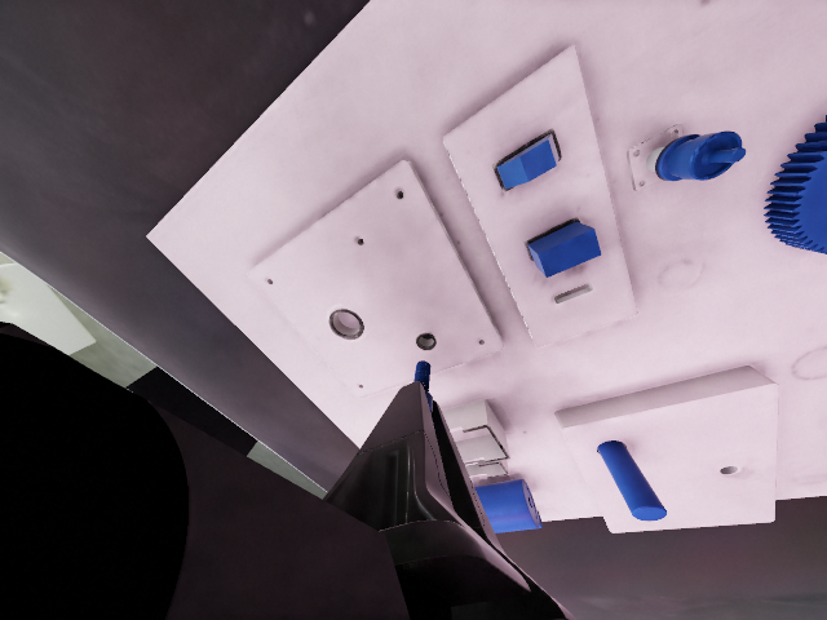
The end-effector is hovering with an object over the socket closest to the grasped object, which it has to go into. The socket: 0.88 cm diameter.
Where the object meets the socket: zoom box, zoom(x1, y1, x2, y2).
zoom(360, 290, 490, 420)
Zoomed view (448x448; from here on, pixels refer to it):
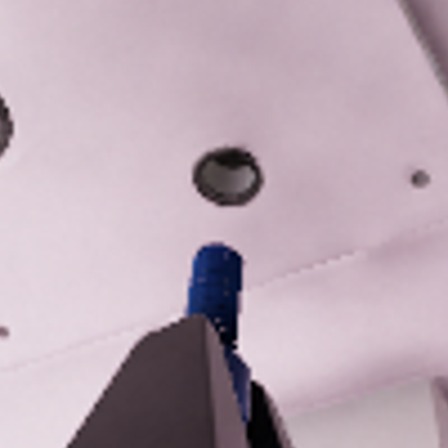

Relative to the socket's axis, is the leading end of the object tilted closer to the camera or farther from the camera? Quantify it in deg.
6.6° closer

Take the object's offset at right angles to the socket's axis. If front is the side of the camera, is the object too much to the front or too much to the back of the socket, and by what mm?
Too much to the back, 3.7 mm.

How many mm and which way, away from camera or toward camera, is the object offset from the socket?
3.7 mm away from the camera.

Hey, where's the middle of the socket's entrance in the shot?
(227, 177)

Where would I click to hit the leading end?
(218, 259)

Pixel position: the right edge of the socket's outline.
(253, 181)

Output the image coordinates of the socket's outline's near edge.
(230, 156)

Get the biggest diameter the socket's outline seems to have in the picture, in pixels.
51

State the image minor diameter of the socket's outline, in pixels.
41

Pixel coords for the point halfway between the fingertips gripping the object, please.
(193, 359)

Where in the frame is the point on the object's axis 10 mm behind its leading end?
(212, 310)

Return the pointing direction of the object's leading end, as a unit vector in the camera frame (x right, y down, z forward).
[0.12, -0.58, 0.81]

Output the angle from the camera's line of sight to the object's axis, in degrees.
48.5

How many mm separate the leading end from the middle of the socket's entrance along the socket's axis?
16.8 mm

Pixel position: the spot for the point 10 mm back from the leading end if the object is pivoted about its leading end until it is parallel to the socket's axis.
(212, 305)

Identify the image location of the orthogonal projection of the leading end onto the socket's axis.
(218, 241)
